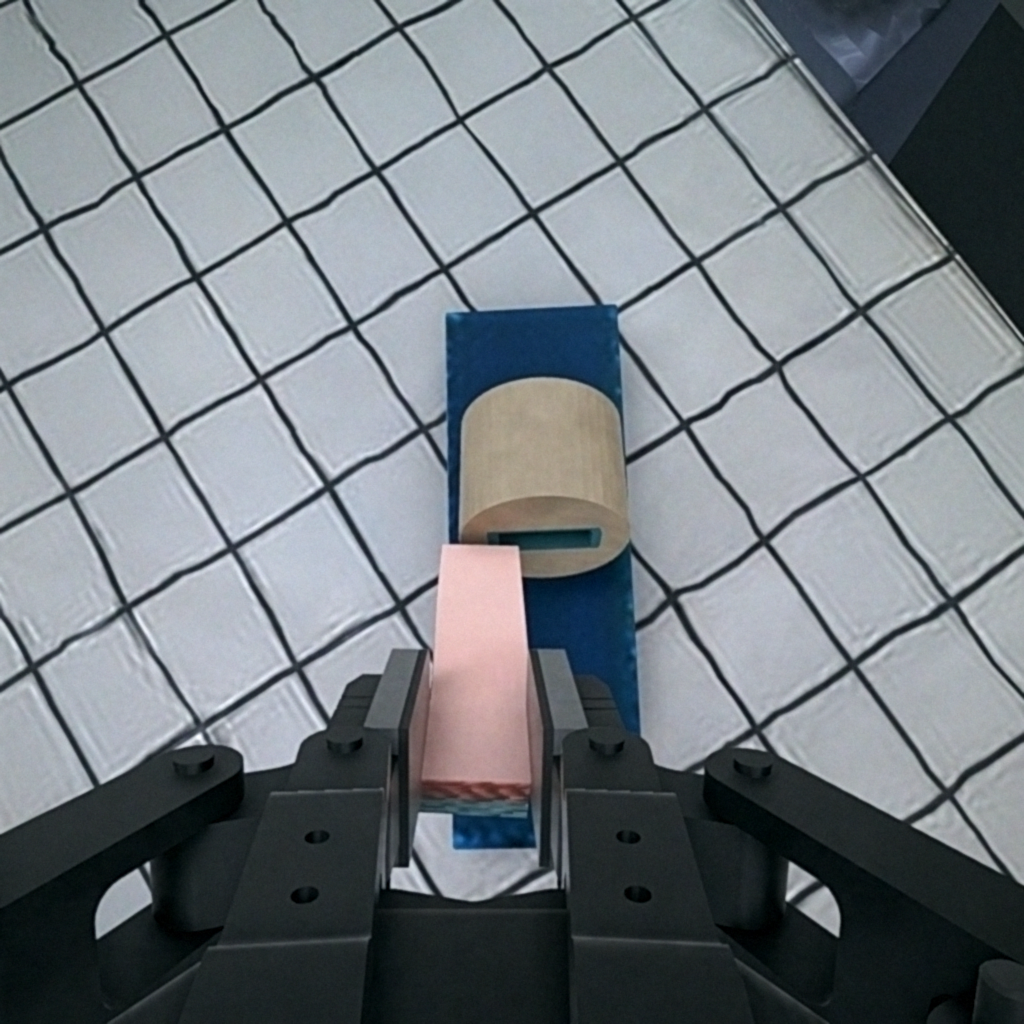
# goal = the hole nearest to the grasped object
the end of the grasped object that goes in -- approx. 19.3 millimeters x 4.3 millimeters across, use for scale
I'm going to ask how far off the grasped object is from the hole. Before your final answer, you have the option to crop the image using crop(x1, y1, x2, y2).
crop(430, 410, 830, 810)
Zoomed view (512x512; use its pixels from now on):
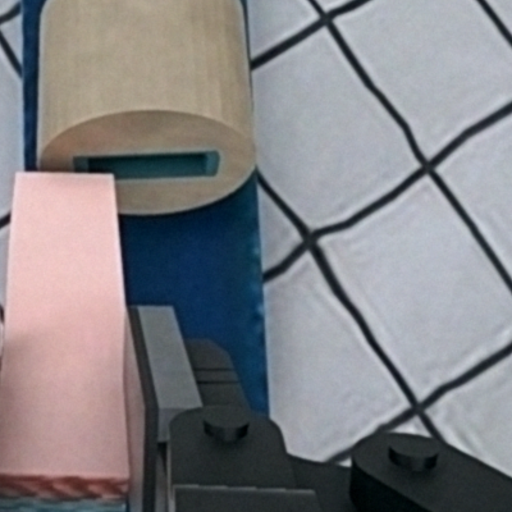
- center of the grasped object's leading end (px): (64, 180)
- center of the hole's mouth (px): (146, 166)
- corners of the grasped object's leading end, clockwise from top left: (15, 171), (113, 173), (112, 188), (16, 187)
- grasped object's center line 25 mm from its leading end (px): (63, 262)
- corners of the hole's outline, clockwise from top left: (84, 157), (208, 153), (207, 174), (87, 179)
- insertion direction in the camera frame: [-0.01, -0.86, 0.51]
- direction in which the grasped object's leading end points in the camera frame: [-0.02, -0.53, 0.85]
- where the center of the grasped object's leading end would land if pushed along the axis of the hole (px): (65, 165)
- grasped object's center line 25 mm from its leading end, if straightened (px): (63, 301)
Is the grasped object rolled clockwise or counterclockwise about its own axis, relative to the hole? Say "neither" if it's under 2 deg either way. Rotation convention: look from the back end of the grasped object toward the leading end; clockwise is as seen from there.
clockwise
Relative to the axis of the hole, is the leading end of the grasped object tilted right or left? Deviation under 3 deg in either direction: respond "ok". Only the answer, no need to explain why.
ok
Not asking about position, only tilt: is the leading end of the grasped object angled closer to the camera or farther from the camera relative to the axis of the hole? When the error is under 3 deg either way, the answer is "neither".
farther
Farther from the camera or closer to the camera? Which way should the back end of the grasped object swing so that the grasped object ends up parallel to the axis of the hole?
farther
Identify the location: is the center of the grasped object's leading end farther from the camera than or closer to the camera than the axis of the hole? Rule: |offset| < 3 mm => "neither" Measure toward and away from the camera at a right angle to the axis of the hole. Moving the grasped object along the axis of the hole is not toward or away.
neither
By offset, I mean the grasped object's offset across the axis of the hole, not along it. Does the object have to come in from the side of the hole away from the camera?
No
